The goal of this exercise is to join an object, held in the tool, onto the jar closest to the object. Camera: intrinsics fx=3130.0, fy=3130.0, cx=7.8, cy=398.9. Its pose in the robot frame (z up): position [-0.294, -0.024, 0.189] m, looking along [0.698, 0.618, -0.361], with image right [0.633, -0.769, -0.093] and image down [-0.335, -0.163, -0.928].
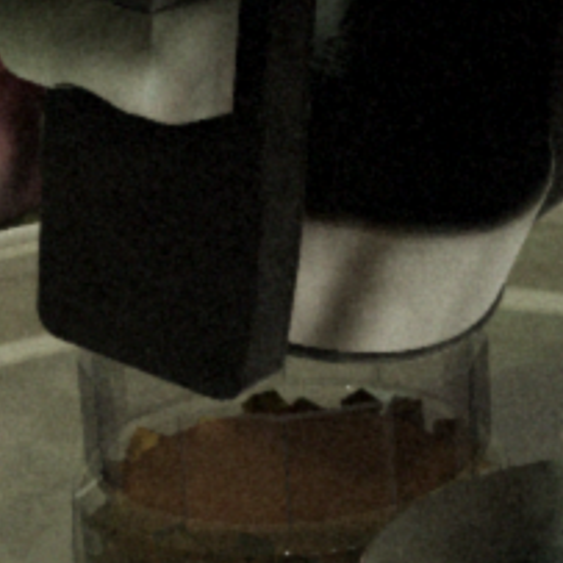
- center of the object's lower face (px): (271, 206)
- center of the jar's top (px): (281, 343)
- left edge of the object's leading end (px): (36, 143)
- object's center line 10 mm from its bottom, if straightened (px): (264, 100)
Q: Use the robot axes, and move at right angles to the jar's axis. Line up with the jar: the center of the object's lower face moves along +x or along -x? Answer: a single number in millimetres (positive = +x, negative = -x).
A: 0.0
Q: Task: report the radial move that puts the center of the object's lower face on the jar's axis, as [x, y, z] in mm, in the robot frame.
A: [0.0, -0.1, 0.0]
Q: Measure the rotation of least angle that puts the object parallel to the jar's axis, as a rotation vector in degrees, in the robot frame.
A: [-29, 0, 0]
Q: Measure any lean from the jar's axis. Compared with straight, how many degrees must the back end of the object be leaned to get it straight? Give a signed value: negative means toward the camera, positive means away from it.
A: +18°
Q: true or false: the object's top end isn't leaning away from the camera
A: true
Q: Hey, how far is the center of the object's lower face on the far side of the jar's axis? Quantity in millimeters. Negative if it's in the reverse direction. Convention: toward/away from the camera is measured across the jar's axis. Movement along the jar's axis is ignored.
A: 0.1
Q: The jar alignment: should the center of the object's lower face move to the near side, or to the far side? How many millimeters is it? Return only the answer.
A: 0.1 mm to the near side
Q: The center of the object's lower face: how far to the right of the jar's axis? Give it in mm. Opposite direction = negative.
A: -0.1
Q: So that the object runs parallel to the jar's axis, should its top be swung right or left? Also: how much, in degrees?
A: 23° left
